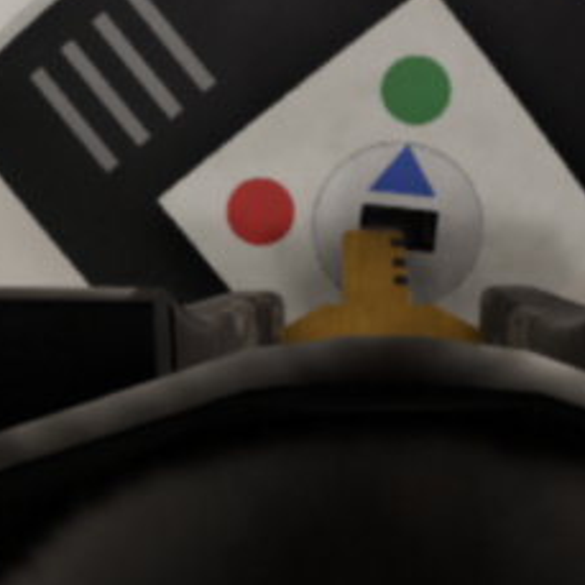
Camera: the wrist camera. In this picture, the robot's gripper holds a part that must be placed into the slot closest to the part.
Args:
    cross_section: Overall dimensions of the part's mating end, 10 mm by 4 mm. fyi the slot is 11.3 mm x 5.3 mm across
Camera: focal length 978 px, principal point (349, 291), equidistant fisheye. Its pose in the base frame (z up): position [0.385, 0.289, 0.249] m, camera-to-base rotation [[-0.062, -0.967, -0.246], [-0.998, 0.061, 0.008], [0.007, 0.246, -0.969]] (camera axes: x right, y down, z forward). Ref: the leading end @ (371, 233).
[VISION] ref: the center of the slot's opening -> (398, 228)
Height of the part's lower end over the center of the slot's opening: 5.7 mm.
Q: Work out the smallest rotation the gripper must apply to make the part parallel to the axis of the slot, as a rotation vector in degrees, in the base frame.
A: [1, 20, 0]
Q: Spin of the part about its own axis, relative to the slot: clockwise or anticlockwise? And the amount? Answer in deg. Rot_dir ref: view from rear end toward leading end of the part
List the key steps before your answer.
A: Across its leading end, its midline runs from (344, 233) to (398, 233)
Matched to the slot, that would run from (344, 231) to (398, 235)
So it's rolled about 6° anticlockwise
=> 6° anticlockwise
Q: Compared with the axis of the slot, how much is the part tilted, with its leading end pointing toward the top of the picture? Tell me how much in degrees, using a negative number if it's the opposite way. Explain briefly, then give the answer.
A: Leading end at (371, 233)
20 mm back along its center line: (376, 301)
If it were straight, that would be at (375, 259)
The difference has a component of 44.3 px toward the bottom of the picture
At about 6.52 px/mm, that's 44.3 / 6.52 = 6.8 mm
Its rear end leans asin(6.8 / 20) = 20° that way, so its leading end points toward the top of the picture
=> 20
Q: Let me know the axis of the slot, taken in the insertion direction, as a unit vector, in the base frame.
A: [0.00, 0.00, -1.00]
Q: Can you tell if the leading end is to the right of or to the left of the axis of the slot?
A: Left
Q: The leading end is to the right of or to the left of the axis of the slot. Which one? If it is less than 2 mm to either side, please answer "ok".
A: Left
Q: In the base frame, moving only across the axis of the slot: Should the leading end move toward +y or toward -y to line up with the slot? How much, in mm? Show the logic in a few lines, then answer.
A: Move to the right ≈ 4.8 mm, along [-0.06, -1.00, 0.00]
Move toward the bottom of the picture ≈ 0.1 mm, along [-1.00, 0.06, 0.00]
y: 4.8 × -1.0 + 0.1 × 0.06 = -4.8 mm
=> 4.8 mm -y
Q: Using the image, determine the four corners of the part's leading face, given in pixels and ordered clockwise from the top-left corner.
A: (344, 226), (398, 225), (398, 241), (344, 241)
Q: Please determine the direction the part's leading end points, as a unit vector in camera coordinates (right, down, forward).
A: [-0.02, -0.56, 0.83]
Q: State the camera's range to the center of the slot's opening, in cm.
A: 17.0 cm
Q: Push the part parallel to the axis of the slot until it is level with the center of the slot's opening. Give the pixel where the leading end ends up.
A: (370, 227)
